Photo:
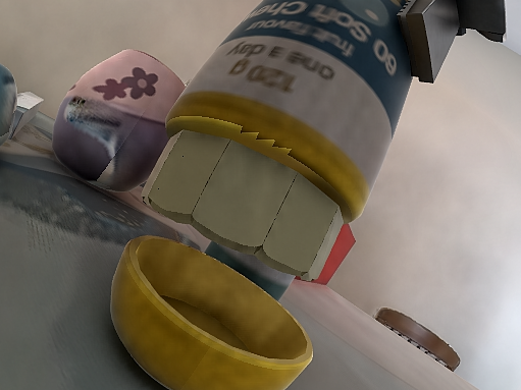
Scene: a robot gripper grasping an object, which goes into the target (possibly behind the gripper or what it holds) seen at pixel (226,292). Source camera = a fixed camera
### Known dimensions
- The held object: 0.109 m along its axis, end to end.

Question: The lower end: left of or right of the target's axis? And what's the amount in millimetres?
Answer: 7.7 mm left

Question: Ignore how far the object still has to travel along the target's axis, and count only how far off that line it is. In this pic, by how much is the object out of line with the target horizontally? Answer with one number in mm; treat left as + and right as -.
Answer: +7.7 mm

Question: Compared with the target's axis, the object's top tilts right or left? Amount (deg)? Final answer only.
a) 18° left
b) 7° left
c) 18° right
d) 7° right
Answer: b

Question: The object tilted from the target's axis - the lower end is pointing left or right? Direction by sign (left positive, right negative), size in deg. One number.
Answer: -7

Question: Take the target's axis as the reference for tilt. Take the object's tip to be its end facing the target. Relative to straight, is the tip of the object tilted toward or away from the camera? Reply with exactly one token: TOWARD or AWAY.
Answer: TOWARD

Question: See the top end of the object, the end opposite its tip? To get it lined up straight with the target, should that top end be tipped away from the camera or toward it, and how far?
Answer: Toward the camera, 6 degrees.
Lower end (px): [226, 241]
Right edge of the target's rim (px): [305, 337]
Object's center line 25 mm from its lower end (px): [265, 164]
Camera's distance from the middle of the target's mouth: 7.6 cm
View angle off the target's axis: 72°
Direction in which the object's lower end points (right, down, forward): [-0.43, 0.90, -0.05]
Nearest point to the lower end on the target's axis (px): [248, 256]
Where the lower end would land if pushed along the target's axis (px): [204, 277]
